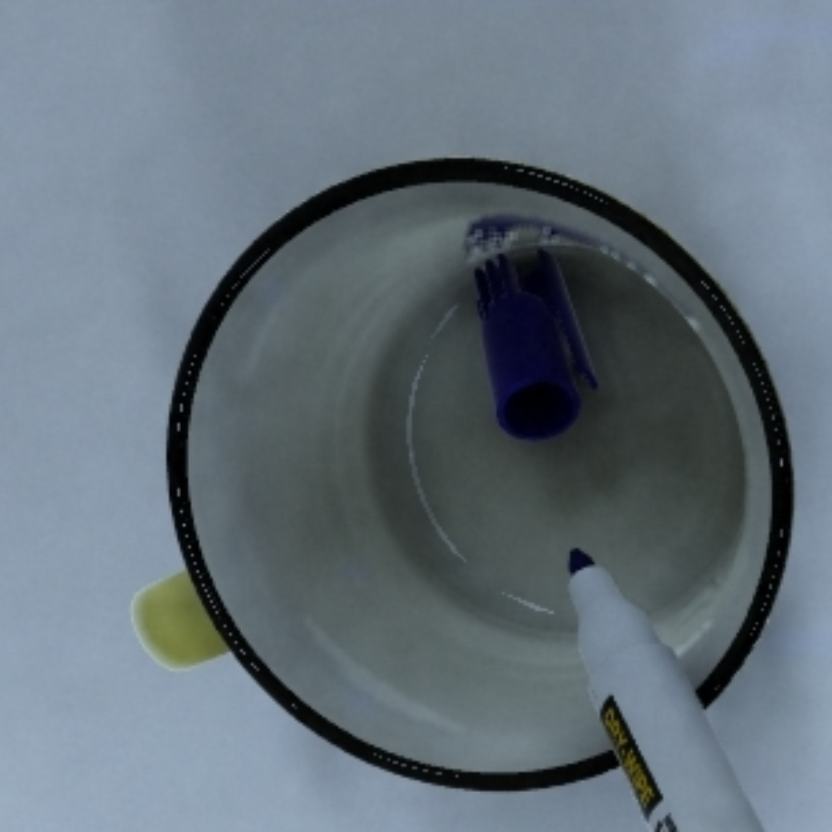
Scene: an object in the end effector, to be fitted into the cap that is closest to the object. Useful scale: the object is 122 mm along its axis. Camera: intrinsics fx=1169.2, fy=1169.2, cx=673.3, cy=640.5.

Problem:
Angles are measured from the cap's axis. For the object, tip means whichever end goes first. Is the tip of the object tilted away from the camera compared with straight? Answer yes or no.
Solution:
yes
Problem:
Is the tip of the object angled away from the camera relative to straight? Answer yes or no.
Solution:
yes
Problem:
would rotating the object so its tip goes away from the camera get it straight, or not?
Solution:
no
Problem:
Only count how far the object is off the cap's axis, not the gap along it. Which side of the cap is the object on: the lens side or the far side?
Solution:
the far side
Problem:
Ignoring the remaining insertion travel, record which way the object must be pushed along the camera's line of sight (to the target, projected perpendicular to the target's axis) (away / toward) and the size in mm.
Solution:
Toward, 2 mm
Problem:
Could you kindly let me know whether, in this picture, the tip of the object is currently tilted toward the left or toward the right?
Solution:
The tip is tilted toward the left.
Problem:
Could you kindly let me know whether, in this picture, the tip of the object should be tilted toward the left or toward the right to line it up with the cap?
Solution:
The tip should be tilted toward the right.
